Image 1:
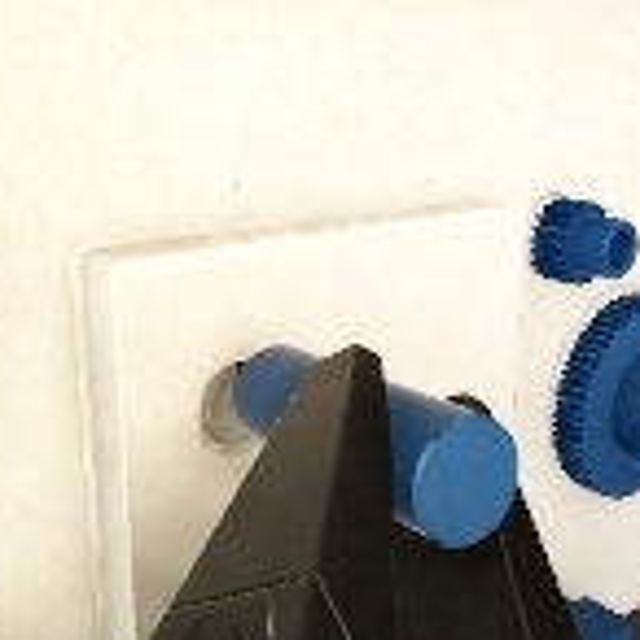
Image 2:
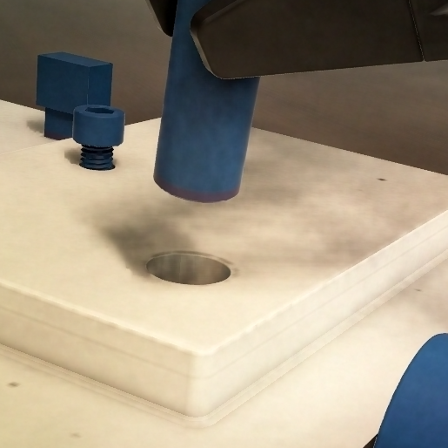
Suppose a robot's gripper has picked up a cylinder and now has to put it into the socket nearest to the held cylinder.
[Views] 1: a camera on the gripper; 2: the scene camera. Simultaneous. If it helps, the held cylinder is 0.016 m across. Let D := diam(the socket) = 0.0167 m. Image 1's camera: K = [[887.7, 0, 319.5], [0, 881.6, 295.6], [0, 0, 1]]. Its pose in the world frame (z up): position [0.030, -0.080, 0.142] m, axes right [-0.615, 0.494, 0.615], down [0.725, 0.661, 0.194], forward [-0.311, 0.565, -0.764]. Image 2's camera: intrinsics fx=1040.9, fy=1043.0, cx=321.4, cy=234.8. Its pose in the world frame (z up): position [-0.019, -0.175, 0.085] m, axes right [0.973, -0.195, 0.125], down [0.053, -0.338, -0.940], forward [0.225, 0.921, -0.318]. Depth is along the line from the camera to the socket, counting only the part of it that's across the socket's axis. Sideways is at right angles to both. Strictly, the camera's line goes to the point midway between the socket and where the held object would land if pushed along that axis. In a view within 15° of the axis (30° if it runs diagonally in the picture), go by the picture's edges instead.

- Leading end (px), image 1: x=276, y=391
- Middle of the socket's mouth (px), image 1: x=240, y=404
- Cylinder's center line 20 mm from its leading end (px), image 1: x=340, y=421
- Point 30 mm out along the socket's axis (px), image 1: x=340, y=456
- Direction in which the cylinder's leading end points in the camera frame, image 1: [-0.50, -0.12, 0.85]
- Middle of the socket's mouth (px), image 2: x=188, y=268
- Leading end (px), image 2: x=196, y=184
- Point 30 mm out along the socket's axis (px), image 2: x=202, y=123
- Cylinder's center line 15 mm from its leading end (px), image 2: x=208, y=108
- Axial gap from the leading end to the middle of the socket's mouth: 21 mm
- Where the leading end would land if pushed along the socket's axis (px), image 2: x=186, y=291
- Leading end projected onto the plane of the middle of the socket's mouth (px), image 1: x=208, y=359
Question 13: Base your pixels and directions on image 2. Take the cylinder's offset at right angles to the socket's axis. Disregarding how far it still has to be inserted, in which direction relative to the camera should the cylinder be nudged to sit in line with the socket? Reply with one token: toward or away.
away
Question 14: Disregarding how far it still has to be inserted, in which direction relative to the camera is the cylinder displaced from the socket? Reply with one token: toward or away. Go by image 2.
toward
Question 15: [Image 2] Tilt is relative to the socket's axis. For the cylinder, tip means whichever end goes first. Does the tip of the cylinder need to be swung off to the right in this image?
Yes.
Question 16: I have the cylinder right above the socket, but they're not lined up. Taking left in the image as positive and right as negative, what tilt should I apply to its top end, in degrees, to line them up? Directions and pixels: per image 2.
4°
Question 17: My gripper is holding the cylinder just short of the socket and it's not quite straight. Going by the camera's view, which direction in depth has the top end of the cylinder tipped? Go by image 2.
Toward the camera
